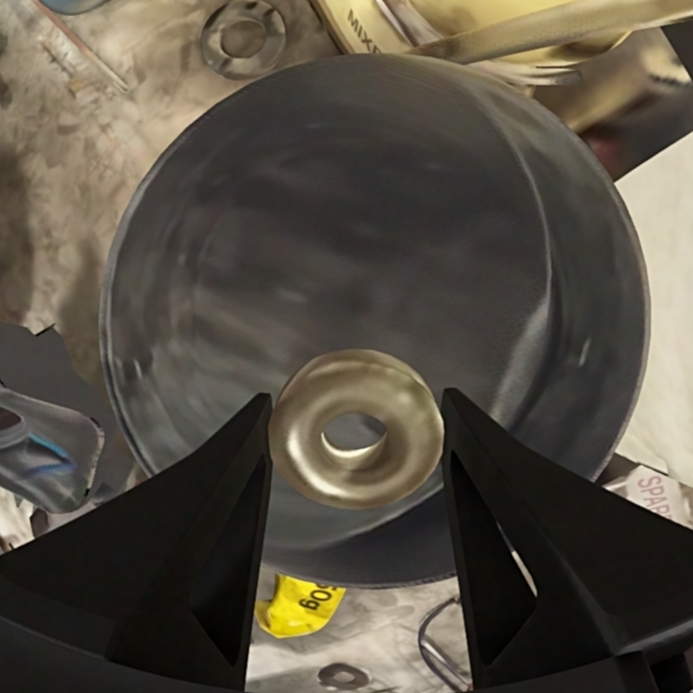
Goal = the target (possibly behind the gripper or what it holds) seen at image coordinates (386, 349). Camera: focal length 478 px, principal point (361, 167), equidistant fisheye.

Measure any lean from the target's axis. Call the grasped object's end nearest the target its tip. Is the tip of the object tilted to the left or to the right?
The tip is tilted to the right.
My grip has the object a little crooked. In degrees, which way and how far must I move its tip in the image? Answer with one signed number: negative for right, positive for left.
2°
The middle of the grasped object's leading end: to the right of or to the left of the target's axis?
left
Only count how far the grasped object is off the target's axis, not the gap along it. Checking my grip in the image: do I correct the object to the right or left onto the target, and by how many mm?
Right, 11.1 mm
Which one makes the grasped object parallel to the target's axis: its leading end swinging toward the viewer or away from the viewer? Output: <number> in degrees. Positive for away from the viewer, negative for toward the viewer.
+7
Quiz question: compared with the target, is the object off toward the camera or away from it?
Away from it
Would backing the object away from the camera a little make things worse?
Yes
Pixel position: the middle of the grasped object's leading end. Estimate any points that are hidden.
(355, 423)
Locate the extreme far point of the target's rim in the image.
(431, 578)
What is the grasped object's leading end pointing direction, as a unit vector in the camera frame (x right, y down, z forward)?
[-0.02, 0.05, 1.00]
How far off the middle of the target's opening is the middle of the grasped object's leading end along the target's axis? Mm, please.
Unclear from nearly end-on: roughly 0 to 10 mm. A look from the side would settle it.
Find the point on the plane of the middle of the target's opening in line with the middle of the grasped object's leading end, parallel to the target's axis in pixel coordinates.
(355, 415)
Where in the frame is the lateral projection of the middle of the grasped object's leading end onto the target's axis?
(388, 354)
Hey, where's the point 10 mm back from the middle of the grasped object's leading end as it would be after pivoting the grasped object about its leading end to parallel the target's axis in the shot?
(356, 438)
